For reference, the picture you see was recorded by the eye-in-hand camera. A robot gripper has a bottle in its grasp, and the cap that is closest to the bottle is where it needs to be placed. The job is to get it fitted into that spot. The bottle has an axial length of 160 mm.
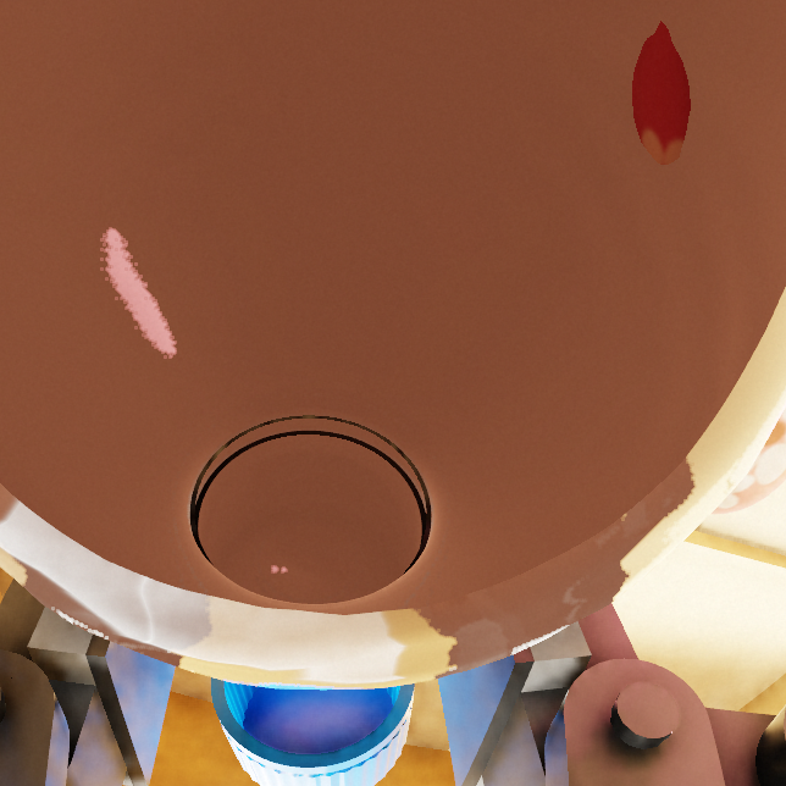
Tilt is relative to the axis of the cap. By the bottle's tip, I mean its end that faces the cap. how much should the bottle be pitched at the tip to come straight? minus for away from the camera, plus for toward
+12°

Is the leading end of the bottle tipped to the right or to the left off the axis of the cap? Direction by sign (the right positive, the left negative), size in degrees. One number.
-5

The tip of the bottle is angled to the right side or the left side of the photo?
It is angled to the left side.

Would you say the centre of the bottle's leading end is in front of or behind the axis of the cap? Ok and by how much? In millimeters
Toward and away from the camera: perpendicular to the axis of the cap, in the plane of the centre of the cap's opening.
behind, 3 mm

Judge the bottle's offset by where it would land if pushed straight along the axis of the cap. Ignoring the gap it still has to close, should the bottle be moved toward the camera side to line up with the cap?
Yes

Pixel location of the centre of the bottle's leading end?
(306, 592)

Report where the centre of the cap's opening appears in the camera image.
(312, 674)

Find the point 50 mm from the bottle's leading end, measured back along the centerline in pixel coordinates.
(321, 260)

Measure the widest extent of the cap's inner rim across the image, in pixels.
179 px

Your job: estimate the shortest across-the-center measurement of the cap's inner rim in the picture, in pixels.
148 px

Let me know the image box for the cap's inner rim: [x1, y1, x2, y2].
[223, 604, 401, 754]

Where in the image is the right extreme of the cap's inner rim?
(400, 660)

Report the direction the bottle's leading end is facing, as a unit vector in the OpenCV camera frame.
[0.04, 0.67, 0.74]

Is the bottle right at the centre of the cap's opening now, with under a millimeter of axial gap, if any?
no

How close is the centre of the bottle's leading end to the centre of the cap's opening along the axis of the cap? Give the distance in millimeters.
15 mm

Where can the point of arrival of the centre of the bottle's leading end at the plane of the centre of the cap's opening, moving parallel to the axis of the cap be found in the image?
(314, 653)

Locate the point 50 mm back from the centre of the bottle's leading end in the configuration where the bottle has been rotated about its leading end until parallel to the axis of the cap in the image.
(250, 209)
